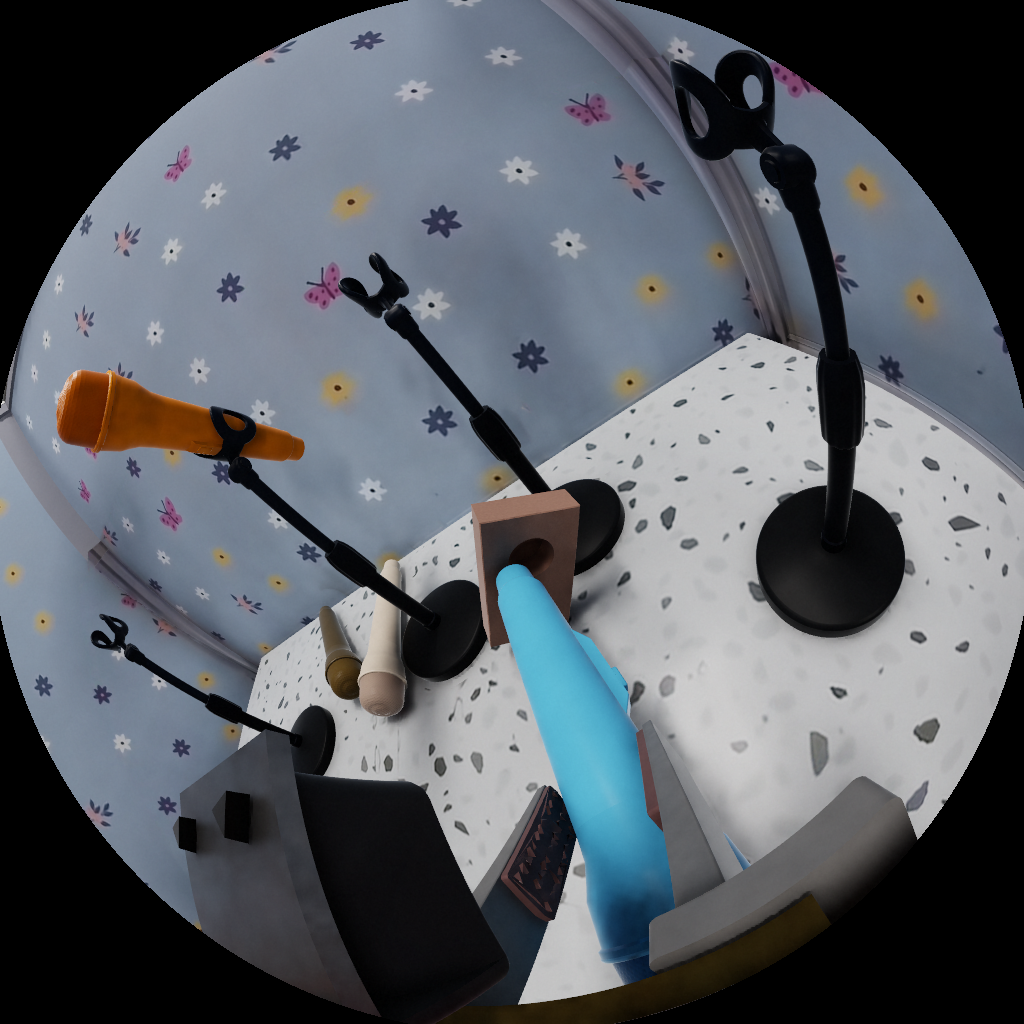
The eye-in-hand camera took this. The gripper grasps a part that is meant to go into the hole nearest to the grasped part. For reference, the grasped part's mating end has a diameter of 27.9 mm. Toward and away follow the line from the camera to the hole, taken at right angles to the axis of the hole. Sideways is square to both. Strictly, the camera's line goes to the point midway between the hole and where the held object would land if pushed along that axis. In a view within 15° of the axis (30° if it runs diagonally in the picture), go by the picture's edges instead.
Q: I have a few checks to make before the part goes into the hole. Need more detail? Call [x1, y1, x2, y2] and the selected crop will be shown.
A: [390, 500, 610, 720]
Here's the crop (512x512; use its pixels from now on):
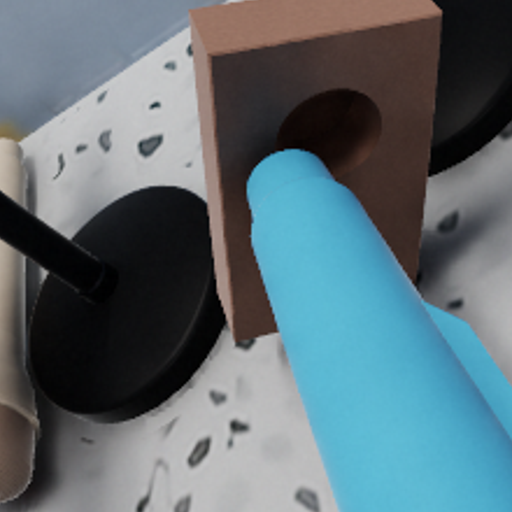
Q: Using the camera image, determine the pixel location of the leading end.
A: [286, 183]
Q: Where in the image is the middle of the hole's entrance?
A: [329, 136]
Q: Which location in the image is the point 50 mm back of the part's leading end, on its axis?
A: [340, 296]
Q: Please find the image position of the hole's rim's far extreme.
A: [347, 173]
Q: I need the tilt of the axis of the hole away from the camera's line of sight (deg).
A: 42°
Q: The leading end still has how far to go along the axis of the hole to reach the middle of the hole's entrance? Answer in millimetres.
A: 6.0 mm
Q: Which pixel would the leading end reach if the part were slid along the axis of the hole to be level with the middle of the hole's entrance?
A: [280, 170]
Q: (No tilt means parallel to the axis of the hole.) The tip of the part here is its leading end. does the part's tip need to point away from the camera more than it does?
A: no
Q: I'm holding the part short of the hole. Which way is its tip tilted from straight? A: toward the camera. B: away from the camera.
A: B
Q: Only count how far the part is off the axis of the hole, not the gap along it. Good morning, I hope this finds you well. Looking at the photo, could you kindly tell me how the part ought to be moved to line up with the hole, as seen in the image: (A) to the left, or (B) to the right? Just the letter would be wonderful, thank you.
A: B
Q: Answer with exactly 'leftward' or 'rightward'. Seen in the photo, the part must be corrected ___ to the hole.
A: rightward
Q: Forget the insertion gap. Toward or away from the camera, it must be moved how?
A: Toward the camera
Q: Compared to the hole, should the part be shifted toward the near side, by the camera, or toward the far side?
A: Toward the near side, 2.5 mm.
